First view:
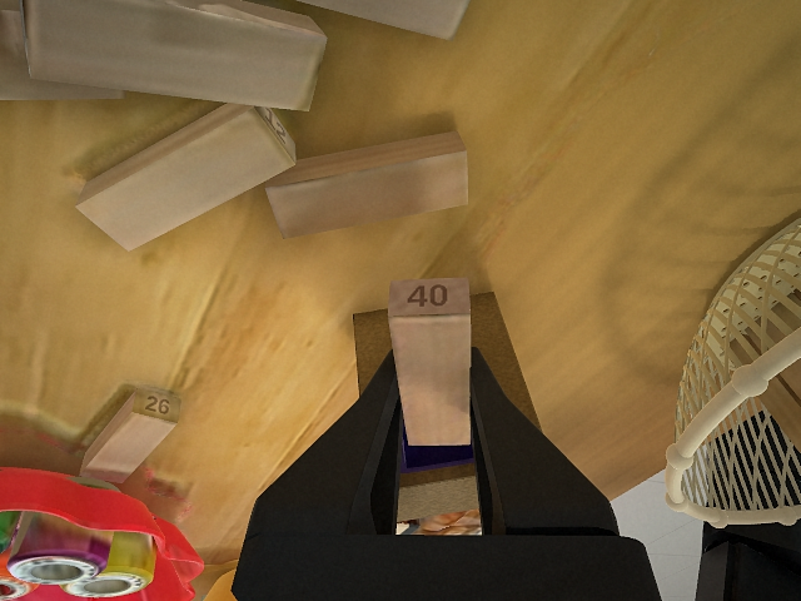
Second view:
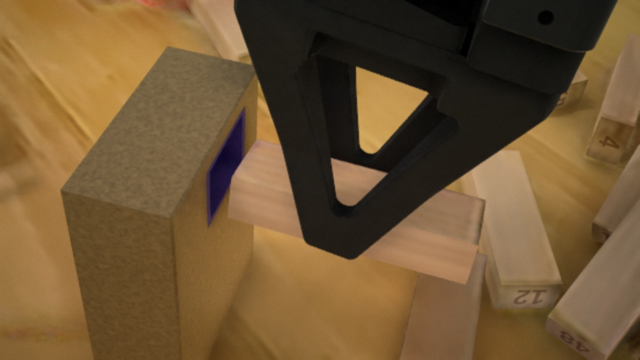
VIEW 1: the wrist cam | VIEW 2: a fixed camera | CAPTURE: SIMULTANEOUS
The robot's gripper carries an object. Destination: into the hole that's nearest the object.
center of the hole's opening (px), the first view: (438,440)
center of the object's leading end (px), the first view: (439,428)
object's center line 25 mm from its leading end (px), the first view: (435,387)
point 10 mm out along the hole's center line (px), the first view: (436,425)
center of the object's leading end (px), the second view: (241,176)
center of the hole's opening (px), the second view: (226,166)
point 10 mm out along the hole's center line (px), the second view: (261,174)
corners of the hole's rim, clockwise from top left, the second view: (242,113), (241,160), (210,220), (209,172)
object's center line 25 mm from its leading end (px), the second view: (328,200)
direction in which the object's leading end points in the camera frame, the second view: [-0.96, -0.26, 0.13]
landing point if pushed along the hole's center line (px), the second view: (225,172)
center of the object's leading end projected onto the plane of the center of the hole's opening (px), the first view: (439,435)

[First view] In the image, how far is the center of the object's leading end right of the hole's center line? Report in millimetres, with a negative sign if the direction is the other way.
1

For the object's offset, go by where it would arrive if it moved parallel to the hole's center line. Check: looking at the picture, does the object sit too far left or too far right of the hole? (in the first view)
Too far right

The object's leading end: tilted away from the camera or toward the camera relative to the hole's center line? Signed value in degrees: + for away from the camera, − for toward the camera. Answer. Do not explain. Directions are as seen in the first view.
-1

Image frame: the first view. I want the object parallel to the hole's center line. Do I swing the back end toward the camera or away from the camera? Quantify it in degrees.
1° toward

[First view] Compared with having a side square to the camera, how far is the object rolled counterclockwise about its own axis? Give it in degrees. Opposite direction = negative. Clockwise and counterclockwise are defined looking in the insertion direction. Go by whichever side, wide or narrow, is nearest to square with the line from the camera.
-3

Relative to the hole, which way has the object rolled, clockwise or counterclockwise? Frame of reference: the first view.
clockwise

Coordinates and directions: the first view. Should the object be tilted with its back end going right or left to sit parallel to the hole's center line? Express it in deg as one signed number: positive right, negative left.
-1
